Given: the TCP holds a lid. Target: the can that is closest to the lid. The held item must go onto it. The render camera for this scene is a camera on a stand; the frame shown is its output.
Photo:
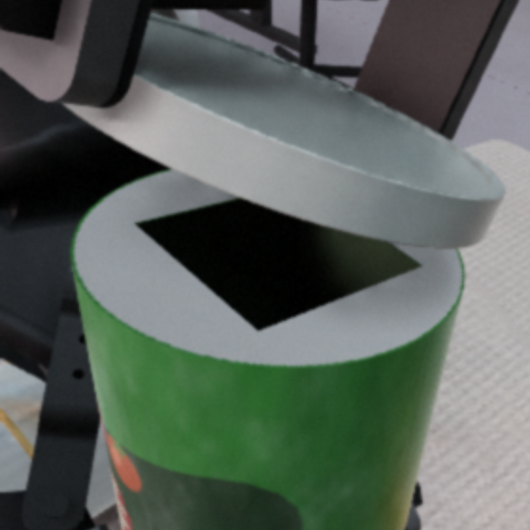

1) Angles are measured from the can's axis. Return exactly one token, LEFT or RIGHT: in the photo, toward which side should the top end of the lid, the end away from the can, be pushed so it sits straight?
LEFT

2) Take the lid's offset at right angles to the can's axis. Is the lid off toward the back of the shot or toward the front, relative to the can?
Toward the front

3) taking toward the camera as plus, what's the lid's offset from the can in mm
+1 mm

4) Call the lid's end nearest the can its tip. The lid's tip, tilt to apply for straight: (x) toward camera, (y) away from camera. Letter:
y

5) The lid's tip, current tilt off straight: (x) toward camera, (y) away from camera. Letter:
x

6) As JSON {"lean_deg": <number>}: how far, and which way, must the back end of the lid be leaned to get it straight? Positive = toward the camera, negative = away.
{"lean_deg": 11.2}
